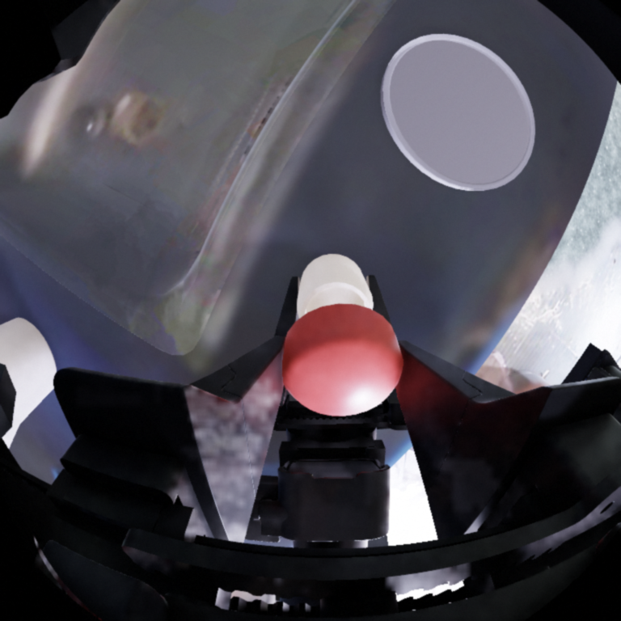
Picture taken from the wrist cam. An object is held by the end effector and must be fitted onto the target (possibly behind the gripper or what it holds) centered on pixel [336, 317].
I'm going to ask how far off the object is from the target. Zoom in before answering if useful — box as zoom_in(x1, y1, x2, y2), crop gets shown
zoom_in(240, 260, 430, 450)
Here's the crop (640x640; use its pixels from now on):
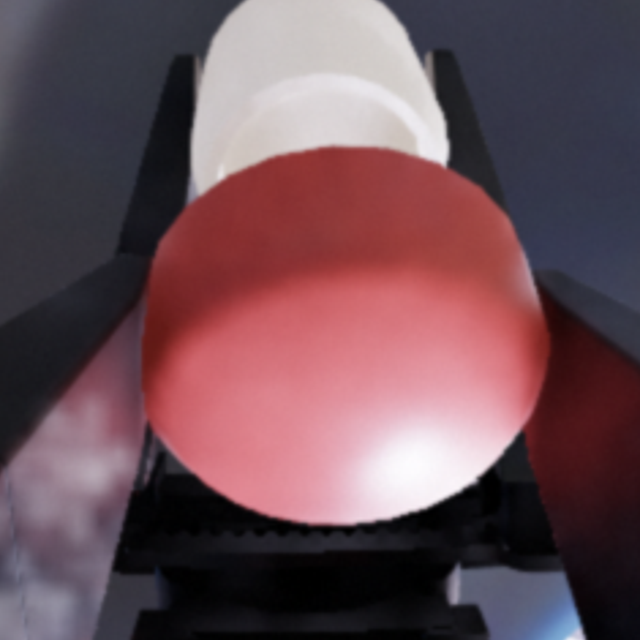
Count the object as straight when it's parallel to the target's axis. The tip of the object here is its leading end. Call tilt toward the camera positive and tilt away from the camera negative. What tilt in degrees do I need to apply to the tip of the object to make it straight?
-14°
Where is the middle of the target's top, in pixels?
(324, 191)
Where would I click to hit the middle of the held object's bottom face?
(338, 306)
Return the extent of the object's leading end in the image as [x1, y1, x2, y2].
[147, 145, 526, 431]
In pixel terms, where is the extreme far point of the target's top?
(336, 299)
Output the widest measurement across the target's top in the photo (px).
242 px
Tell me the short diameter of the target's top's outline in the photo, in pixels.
222 px
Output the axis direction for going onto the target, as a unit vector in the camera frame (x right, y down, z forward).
[0.04, -0.34, 0.94]
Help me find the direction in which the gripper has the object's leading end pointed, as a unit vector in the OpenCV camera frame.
[0.02, -0.56, 0.83]
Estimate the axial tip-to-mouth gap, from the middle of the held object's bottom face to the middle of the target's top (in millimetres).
34.3 mm
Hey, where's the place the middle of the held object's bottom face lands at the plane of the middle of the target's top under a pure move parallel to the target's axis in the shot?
(325, 192)
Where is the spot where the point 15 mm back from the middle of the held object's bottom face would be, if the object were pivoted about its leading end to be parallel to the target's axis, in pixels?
(346, 378)
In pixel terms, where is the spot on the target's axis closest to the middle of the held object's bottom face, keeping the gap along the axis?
(336, 304)
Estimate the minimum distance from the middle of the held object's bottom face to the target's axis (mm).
0.3 mm
